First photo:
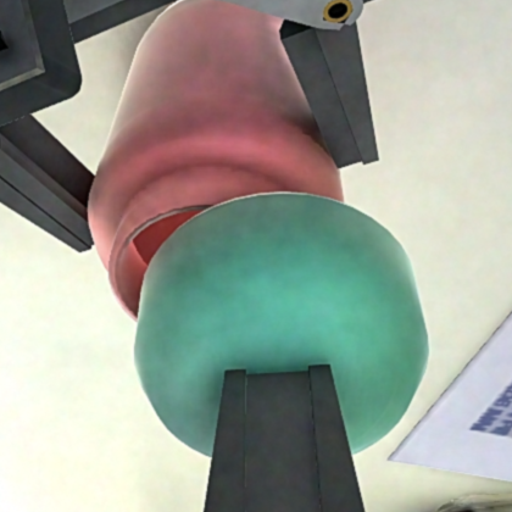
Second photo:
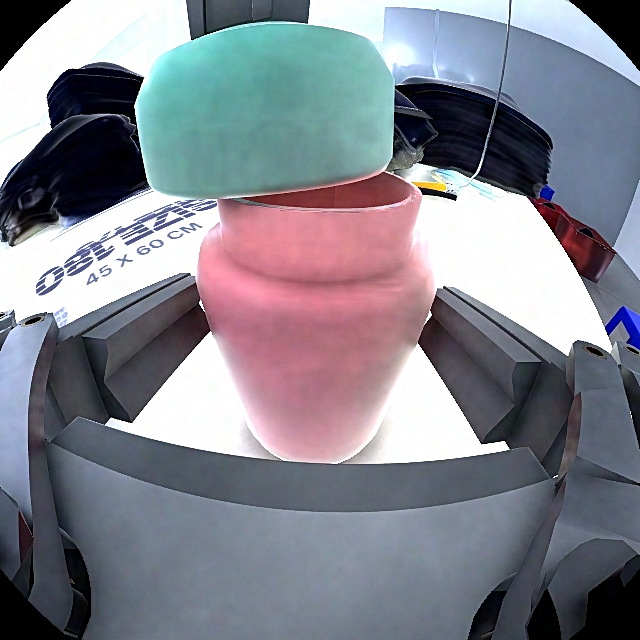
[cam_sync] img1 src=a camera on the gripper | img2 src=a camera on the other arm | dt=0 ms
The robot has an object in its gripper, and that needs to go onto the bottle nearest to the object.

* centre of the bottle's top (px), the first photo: (210, 282)
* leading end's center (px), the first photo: (276, 300)
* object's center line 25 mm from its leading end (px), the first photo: (278, 365)
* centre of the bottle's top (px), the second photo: (318, 177)
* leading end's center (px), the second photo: (267, 158)
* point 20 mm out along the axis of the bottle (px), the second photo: (321, 107)
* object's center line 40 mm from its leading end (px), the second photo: (259, 34)
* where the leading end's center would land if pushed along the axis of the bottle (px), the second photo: (267, 170)
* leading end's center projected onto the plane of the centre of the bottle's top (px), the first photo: (275, 290)
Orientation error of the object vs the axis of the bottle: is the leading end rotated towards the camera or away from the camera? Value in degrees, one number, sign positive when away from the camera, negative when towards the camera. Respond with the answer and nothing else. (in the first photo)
+3.9
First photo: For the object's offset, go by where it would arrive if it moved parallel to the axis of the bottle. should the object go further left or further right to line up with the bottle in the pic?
further left
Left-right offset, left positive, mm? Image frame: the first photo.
-18 mm
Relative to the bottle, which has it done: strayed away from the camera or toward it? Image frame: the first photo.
away
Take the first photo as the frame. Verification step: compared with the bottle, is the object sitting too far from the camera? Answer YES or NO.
YES
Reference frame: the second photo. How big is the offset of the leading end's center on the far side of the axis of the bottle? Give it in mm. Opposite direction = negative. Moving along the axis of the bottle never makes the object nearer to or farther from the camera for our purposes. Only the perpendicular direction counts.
+11
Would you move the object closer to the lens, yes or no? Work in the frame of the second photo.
Yes
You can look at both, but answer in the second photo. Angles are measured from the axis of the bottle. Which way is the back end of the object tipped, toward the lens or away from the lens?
Toward the lens
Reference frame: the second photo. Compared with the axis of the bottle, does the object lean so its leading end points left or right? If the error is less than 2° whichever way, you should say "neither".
right
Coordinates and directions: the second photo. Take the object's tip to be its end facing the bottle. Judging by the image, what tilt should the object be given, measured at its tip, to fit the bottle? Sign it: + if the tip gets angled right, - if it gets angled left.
-2.5°
